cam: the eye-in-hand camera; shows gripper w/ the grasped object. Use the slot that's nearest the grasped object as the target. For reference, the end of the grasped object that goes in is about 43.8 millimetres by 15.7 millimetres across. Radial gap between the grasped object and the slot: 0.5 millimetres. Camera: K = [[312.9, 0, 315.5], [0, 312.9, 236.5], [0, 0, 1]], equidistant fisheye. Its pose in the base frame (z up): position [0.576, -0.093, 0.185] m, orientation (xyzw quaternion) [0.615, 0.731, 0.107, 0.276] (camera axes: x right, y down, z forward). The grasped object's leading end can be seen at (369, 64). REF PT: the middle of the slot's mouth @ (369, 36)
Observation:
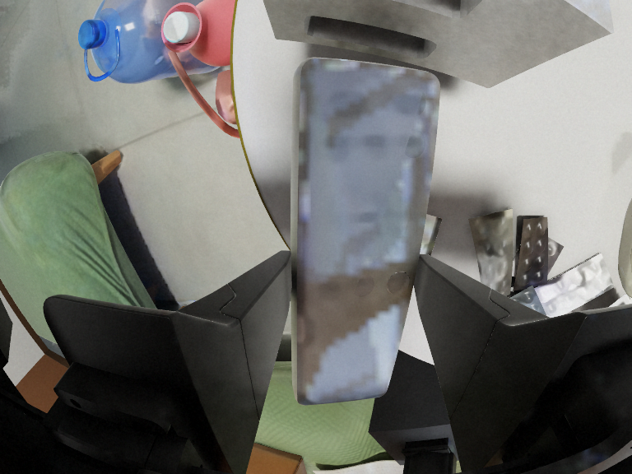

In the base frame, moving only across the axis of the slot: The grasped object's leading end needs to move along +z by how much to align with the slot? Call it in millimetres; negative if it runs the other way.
-9

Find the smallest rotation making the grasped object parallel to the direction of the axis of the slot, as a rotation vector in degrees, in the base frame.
[2, -13, -4]

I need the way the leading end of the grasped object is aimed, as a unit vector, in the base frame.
[-0.98, -0.10, -0.15]

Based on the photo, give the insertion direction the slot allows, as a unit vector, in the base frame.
[-0.93, -0.02, -0.37]

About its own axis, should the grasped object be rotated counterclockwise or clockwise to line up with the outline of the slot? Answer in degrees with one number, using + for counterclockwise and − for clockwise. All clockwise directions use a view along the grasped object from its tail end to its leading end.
11

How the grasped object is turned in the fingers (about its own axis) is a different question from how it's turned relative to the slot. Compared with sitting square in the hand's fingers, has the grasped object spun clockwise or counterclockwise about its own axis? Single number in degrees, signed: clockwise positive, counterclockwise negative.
11

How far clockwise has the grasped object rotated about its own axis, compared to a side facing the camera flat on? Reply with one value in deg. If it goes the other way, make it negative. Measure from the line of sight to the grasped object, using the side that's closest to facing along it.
18

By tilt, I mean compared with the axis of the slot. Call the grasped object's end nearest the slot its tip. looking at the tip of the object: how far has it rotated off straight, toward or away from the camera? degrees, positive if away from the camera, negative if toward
-13°

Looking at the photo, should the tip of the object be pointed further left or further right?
It should be pointed further right.

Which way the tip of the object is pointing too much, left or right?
It points too much to the left.

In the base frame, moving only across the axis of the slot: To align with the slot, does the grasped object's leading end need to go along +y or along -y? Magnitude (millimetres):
3 mm -y

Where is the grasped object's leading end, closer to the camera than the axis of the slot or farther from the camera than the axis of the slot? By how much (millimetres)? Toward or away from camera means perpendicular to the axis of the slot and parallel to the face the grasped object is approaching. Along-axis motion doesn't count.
10 mm closer

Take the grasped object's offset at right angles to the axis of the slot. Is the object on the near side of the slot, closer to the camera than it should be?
Yes

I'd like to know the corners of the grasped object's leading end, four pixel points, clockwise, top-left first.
(303, 54), (439, 72), (419, 75), (298, 62)

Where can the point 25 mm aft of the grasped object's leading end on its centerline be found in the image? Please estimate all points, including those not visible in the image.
(364, 144)

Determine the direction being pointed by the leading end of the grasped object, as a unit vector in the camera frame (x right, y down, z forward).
[0.04, -0.92, -0.39]

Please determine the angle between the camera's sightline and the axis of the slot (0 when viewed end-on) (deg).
63

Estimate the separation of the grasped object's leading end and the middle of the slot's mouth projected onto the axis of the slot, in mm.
15

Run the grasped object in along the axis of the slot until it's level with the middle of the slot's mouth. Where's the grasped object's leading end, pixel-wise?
(375, 23)

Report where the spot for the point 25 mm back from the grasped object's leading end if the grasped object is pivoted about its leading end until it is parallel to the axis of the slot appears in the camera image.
(355, 143)

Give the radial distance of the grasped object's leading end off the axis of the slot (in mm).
10
